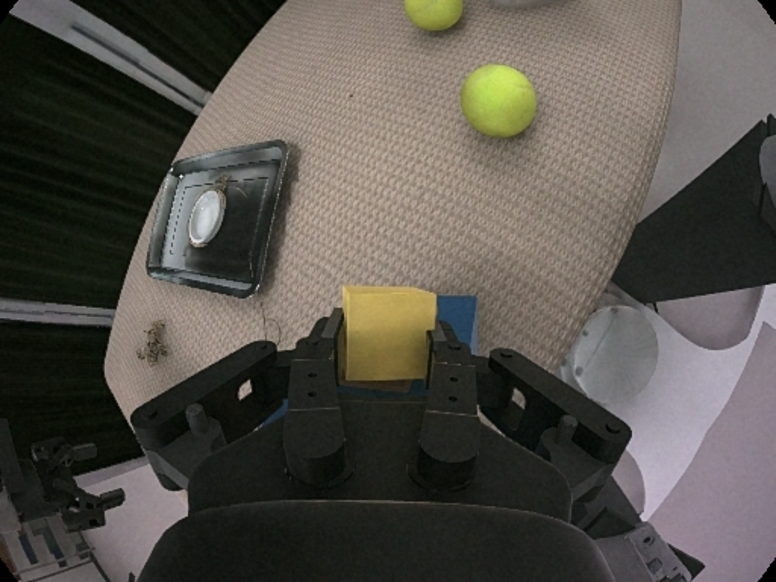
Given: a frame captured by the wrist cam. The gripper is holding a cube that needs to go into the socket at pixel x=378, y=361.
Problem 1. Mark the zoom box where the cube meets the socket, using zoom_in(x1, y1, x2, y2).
zoom_in(220, 260, 490, 530)
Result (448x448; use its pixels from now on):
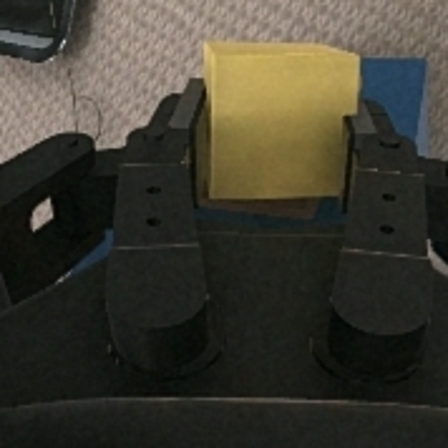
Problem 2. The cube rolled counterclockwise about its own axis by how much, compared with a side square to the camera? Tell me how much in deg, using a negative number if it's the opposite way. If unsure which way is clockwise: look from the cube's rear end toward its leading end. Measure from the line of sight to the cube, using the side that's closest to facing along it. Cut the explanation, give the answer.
10.7
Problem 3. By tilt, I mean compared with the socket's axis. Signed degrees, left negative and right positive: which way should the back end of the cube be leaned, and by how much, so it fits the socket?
-11.3°
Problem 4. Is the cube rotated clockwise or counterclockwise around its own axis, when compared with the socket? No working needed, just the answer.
Counterclockwise
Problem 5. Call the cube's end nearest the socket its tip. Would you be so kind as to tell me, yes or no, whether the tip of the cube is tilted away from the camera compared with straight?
No
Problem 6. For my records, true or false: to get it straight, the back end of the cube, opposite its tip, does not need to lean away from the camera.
True
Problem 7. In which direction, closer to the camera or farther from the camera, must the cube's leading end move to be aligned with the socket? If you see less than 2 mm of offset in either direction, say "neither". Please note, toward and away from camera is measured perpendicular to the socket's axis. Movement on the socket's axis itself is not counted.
Farther
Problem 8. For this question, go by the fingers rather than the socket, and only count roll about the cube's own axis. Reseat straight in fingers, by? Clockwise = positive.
+10.4°
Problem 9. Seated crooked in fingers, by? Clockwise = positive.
-10.4°
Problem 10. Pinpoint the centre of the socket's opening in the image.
(263, 168)
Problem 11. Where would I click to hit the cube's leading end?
(270, 176)
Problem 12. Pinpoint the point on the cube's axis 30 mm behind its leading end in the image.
(274, 69)
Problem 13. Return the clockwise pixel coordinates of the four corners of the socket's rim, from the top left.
(232, 134), (332, 140), (303, 210), (189, 197)
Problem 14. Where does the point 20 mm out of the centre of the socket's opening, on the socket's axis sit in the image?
(254, 115)
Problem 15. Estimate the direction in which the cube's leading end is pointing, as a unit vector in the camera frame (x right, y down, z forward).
[-0.04, 1.00, 0.08]
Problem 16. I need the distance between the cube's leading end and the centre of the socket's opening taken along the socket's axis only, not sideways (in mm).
12.0 mm
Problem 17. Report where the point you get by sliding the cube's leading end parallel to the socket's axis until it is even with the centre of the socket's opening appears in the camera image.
(276, 209)
